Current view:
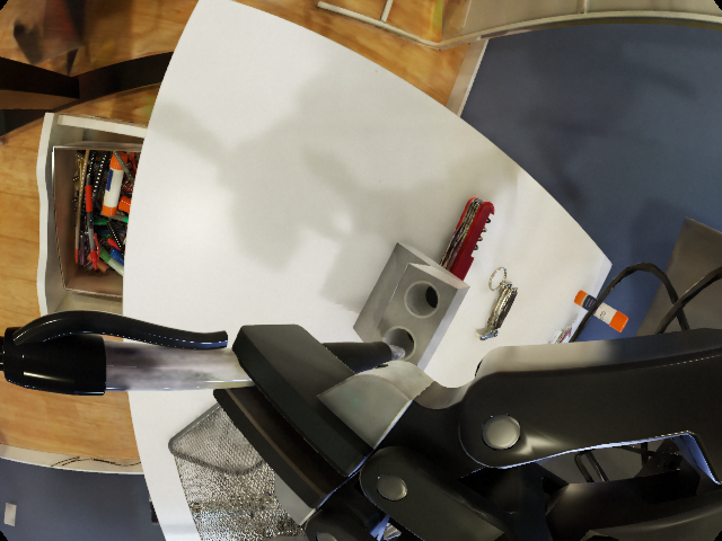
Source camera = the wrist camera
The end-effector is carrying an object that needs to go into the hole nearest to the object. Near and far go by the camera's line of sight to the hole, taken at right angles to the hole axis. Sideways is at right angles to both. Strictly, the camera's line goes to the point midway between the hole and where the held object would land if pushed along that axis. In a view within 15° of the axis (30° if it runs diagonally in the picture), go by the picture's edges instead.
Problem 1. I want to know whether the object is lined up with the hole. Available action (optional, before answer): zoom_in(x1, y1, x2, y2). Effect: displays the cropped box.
zoom_in(330, 300, 450, 420)
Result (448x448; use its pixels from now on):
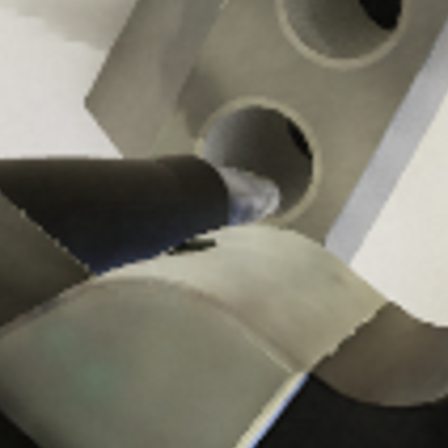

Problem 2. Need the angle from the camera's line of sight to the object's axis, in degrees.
26

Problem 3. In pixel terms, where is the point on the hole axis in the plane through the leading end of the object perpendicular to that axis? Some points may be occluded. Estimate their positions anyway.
(255, 164)

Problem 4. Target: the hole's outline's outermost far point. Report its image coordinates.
(211, 190)

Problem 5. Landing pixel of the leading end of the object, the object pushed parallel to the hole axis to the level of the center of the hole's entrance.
(266, 194)

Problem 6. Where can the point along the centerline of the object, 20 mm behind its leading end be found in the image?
(182, 206)

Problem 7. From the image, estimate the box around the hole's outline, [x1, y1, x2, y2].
[202, 106, 312, 219]

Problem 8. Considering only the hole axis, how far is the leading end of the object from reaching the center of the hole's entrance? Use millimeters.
0.6 mm

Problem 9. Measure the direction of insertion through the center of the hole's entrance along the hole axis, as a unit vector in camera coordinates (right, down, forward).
[0.46, 0.02, 0.89]

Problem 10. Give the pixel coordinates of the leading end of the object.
(264, 196)

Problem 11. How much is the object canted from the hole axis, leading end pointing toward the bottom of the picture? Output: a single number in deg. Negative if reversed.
11

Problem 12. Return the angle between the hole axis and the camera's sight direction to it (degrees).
23
